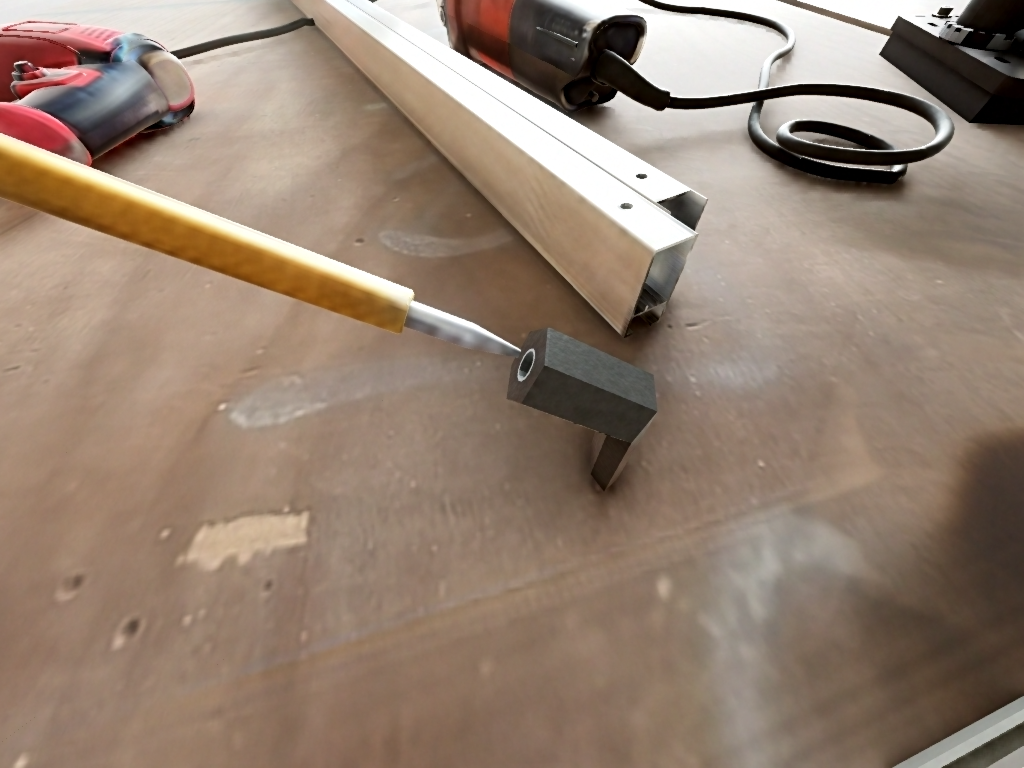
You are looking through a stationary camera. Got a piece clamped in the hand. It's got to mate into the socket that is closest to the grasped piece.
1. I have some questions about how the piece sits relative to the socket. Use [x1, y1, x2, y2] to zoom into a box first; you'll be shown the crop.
[370, 260, 540, 430]
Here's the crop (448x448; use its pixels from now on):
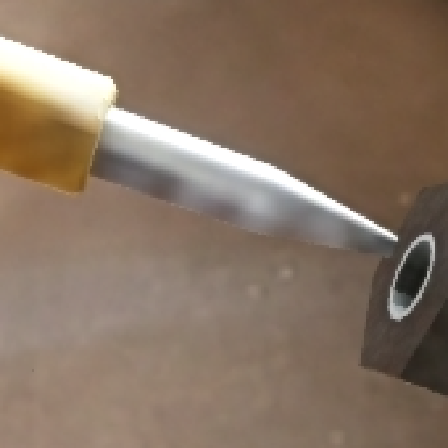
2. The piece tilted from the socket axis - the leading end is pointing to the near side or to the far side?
near side
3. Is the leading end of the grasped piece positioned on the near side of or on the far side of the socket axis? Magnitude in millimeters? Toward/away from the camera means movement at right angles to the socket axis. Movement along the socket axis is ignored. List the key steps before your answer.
Leading end at [392, 246], socket at [411, 276]
Gap along the axis ≈ 2.3 mm
Pushed straight in, it lands at [415, 256]
Its miss has a component of 3.8 px to the far side
Scale that way ≈ 4.0 px/mm
Offset = 3.8 / 4.0 = 1.0 mm
So: 1.0 mm to the far side
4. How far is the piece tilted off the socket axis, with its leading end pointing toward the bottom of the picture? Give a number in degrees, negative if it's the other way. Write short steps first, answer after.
Leading end at [392, 246]
20 mm back along its center line: [168, 165]
If it were straight, that would be at [173, 156]
The difference has a component of 10.1 px toward the bottom of the picture
At about 12.47 px/mm, that's 10.1 / 12.47 = 0.8 mm
Its rear end leans asin(0.8 / 20) = 2° that way, so its leading end points toward the top of the picture
So: -2
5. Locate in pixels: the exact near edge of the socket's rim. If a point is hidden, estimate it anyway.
[424, 282]
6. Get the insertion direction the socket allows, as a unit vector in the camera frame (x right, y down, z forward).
[0.88, 0.33, 0.34]
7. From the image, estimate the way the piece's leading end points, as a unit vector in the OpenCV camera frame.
[0.91, 0.31, 0.27]
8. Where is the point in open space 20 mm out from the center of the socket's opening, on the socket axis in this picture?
[193, 188]
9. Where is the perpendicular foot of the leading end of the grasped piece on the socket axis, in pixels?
[388, 267]
